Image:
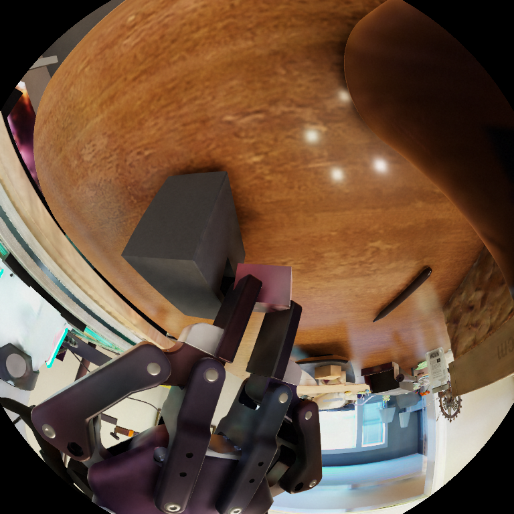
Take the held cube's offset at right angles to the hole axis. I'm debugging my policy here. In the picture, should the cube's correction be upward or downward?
Upward
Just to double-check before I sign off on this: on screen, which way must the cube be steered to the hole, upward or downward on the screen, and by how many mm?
Upward, 2.8 mm
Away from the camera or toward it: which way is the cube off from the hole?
toward
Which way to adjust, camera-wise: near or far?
Far.
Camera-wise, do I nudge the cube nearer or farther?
farther
